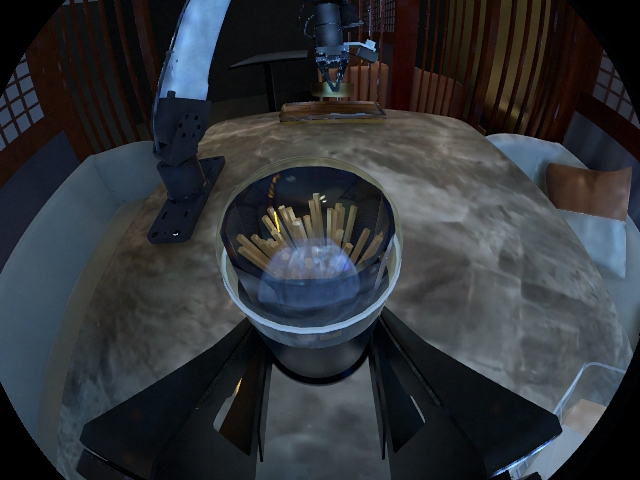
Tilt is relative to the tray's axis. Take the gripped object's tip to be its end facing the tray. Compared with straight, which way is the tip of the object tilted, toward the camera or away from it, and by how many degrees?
Toward the camera, 10°
